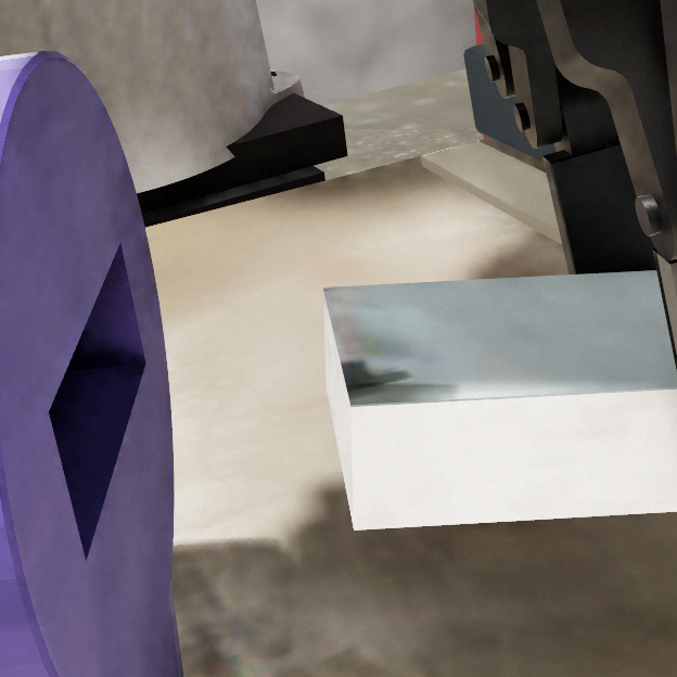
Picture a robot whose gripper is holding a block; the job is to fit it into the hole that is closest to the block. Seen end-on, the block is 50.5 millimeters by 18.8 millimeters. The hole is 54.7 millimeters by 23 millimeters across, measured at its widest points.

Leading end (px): (336, 395)
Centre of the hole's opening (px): (105, 383)
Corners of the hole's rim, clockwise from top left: (120, 242), (146, 363), (86, 561), (48, 412)
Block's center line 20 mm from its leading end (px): (464, 388)
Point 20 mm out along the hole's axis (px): (237, 370)
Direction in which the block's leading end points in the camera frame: [-1.00, 0.05, -0.03]
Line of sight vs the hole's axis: 75.8°
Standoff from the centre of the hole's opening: 33.4 mm
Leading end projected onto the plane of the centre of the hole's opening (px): (127, 416)

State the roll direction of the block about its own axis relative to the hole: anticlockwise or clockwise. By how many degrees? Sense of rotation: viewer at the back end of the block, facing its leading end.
6.3° clockwise

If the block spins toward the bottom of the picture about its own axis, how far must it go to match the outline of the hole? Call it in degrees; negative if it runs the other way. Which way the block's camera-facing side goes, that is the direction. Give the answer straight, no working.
6.3

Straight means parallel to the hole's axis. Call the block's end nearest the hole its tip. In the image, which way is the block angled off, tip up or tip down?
Tip up

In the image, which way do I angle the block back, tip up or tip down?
Tip down

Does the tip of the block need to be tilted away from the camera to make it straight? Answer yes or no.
yes

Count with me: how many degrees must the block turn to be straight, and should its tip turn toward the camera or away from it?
7.2 degrees, away from the camera.

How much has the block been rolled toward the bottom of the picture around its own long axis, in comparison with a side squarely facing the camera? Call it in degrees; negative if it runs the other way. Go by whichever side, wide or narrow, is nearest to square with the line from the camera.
23.5

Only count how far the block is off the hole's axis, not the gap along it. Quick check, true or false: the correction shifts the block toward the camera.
True

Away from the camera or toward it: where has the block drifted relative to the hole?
Away from it
